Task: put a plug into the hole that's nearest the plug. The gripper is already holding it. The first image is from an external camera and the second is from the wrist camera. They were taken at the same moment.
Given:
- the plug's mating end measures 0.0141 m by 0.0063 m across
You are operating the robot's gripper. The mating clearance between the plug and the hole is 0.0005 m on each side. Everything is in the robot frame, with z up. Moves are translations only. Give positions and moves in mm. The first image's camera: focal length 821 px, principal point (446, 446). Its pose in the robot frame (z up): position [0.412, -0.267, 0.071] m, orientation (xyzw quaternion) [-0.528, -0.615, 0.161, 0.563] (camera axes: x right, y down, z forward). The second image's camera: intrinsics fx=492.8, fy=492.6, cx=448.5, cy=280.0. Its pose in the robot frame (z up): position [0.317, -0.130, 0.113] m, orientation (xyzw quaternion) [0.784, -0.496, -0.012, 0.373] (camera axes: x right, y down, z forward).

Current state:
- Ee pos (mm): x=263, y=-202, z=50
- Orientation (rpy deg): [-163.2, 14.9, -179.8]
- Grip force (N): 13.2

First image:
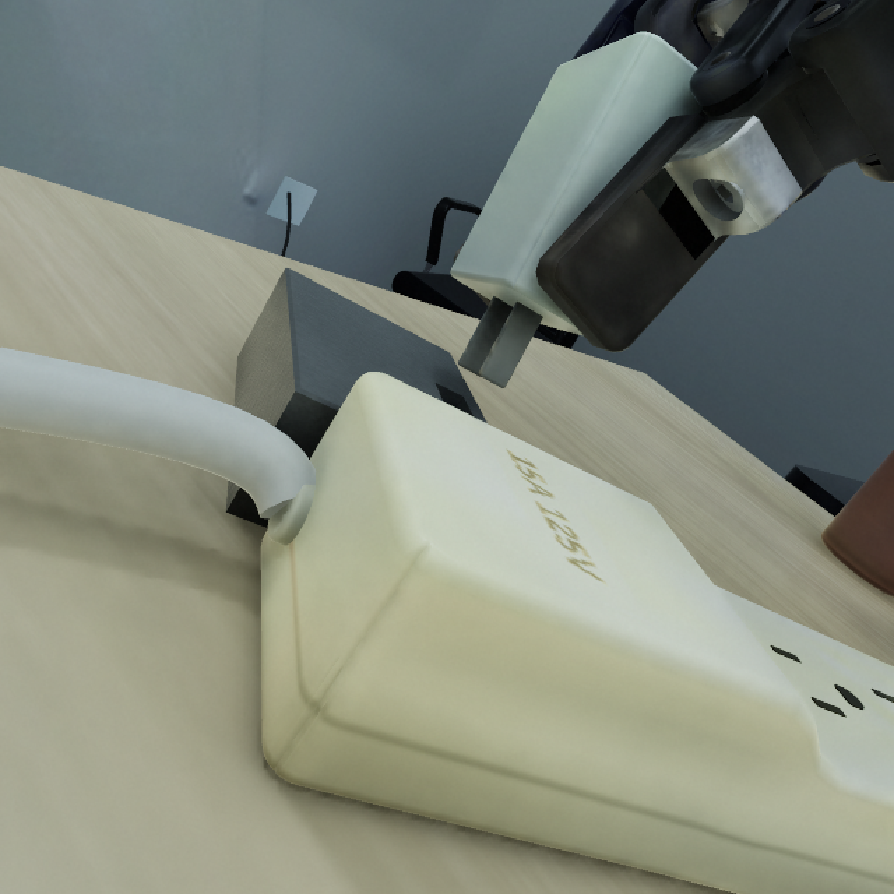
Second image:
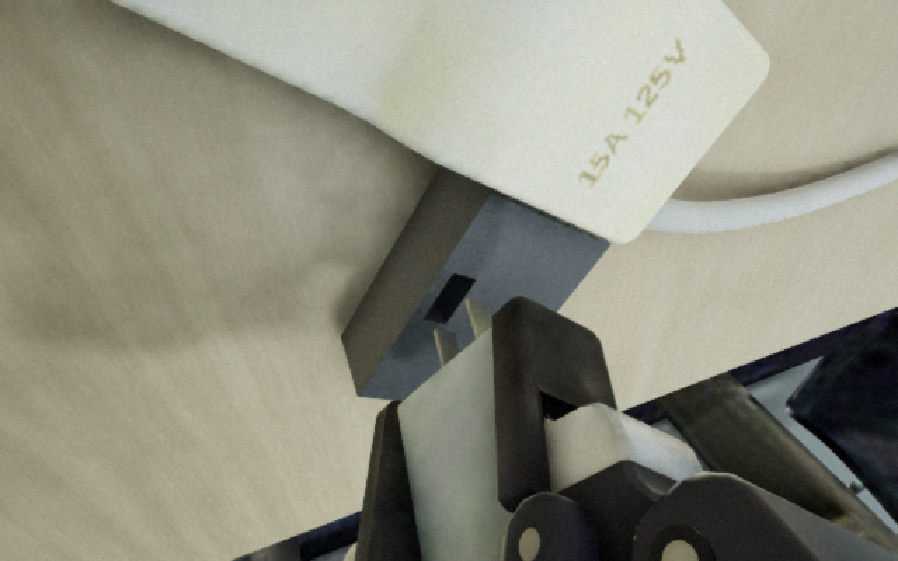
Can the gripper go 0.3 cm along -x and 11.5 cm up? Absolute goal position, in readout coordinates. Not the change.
x=260, y=-202, z=165
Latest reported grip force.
13.2 N
